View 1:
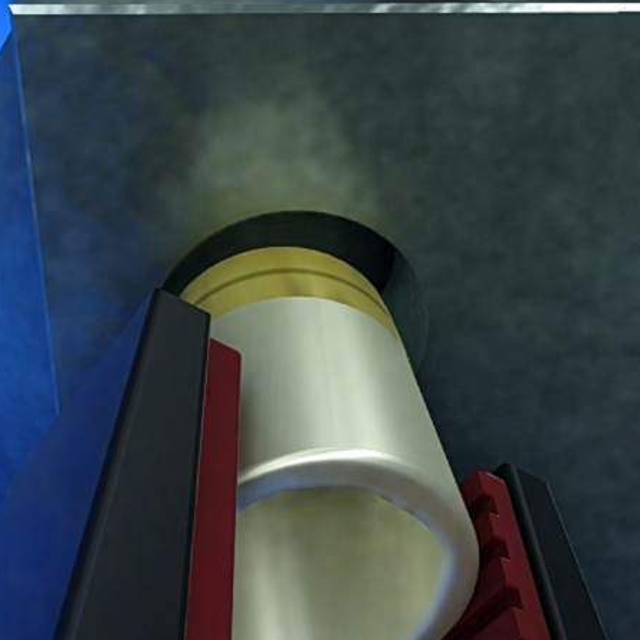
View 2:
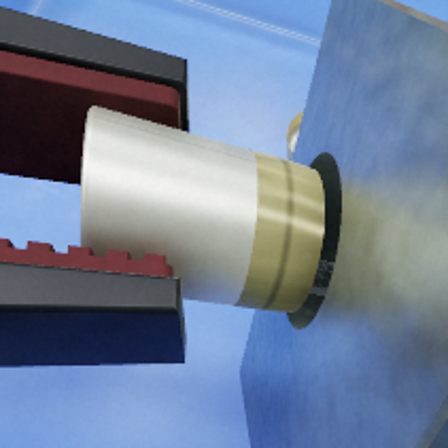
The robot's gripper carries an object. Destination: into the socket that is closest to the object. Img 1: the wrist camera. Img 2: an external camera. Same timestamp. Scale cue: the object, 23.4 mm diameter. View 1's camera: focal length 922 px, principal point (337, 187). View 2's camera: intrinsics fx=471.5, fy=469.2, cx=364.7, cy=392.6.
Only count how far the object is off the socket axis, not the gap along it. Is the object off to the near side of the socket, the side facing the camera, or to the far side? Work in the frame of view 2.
far
